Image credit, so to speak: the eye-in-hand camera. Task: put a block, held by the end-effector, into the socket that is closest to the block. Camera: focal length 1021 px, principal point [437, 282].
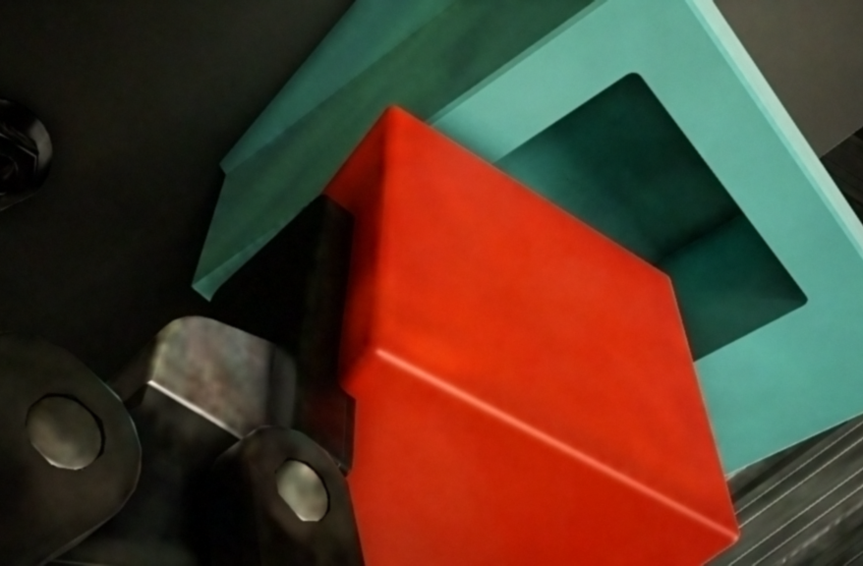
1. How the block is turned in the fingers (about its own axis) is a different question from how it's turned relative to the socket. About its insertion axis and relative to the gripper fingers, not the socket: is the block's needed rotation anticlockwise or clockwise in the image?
clockwise

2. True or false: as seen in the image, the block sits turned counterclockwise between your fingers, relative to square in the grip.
True

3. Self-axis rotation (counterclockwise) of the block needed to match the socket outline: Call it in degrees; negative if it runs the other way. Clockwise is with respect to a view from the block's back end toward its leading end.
-15.4

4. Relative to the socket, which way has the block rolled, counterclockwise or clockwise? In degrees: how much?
15.4° counterclockwise

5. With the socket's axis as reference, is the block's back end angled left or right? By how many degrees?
0.3° right

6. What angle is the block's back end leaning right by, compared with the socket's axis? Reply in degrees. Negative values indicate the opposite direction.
0.3

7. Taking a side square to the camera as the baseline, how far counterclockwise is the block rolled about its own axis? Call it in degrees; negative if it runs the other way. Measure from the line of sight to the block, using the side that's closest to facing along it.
-35.4
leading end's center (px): [437, 302]
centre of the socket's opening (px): [583, 280]
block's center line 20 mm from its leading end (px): [436, 405]
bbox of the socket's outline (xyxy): [350, 68, 810, 438]
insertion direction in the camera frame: [0.01, -0.63, 0.78]
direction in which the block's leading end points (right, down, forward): [0.00, -0.63, 0.78]
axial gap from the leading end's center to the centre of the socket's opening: 5 mm
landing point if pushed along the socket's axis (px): [437, 280]
